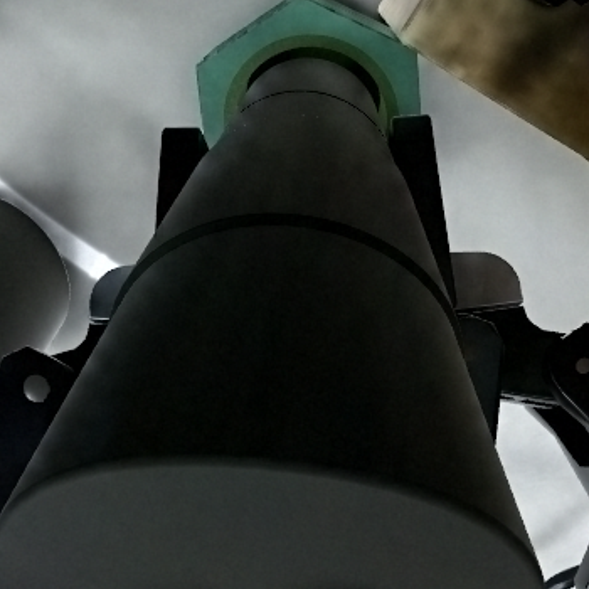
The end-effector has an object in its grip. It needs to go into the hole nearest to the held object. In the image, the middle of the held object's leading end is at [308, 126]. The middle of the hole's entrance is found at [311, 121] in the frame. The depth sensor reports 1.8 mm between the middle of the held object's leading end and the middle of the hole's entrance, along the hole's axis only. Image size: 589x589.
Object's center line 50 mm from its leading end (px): [302, 186]
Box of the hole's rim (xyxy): [235, 46, 386, 191]
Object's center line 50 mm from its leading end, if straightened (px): [302, 193]
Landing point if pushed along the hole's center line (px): [308, 124]

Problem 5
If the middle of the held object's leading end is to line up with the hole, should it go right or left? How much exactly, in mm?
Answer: Right, 0.6 mm

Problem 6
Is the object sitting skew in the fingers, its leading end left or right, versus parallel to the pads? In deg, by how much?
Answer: Right, 1.1 degrees

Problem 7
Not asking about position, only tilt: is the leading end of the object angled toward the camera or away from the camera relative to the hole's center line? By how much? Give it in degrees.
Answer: Away, 1.5 degrees

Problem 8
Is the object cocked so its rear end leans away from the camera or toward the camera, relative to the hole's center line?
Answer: Toward

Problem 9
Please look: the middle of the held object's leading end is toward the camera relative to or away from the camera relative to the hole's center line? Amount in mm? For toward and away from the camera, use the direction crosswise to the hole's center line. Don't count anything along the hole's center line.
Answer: Away, 1.0 mm
